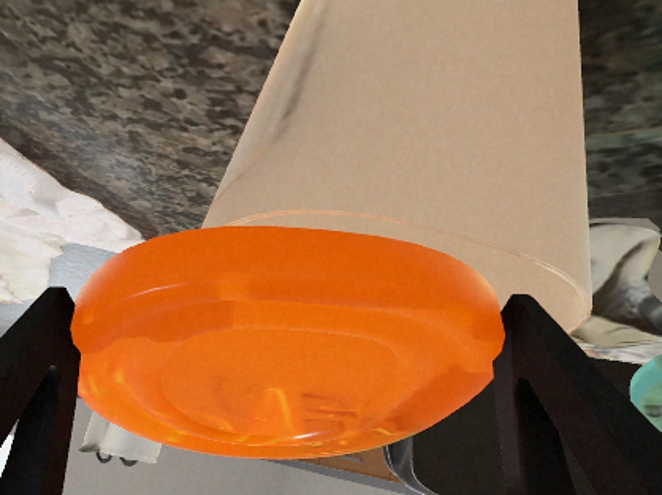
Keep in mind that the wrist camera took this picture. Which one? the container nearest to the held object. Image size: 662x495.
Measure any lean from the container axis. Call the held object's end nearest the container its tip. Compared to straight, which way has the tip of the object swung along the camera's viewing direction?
Away from the camera
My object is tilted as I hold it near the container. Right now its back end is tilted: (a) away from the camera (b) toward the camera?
b
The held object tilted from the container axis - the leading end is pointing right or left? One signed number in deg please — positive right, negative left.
-11
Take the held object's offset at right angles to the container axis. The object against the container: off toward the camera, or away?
away
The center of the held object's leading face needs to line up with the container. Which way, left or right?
Right
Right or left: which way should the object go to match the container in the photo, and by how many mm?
Right, 18 mm
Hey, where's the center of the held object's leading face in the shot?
(266, 369)
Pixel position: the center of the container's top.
(346, 315)
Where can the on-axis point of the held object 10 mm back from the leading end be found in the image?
(265, 405)
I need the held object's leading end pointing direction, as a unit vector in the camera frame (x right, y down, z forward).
[0.04, -0.86, 0.50]
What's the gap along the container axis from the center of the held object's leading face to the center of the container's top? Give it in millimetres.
18 mm
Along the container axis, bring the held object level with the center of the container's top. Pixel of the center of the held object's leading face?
(281, 306)
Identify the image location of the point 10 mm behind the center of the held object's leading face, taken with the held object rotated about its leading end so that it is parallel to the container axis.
(258, 405)
